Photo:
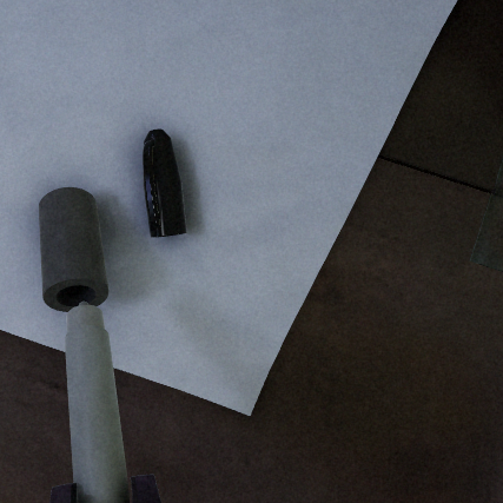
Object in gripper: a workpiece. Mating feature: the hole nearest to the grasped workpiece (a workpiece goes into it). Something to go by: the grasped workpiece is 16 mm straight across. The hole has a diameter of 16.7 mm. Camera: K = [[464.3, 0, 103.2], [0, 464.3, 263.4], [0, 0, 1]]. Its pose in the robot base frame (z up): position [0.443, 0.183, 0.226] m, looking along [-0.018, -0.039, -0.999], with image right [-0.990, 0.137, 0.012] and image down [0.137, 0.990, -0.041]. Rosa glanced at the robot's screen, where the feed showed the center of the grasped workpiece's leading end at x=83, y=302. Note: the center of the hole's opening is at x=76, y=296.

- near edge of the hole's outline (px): x=74, y=285

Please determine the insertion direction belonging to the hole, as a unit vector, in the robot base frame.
[-0.01, -0.85, -0.53]
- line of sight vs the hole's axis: 59°

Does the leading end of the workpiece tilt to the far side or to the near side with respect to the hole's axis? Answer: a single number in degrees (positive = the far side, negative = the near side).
8

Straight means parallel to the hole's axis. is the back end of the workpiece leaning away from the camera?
no
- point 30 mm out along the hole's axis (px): x=82, y=365

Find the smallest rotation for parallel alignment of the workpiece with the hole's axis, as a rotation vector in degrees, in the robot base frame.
[-8, 0, 0]

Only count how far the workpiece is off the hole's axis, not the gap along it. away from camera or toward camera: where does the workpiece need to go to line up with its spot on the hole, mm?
away from camera, 10.6 mm

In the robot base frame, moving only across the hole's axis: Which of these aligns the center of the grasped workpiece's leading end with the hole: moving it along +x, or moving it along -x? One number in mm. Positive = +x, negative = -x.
3.3
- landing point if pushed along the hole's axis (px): x=81, y=281

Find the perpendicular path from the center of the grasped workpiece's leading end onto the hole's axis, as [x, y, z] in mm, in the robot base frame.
[3.3, 5.5, -8.9]

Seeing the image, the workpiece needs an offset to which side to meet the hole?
The left
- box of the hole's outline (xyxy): [55, 285, 96, 306]
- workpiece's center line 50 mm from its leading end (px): x=95, y=430
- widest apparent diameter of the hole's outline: 40 px
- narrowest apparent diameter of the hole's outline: 21 px
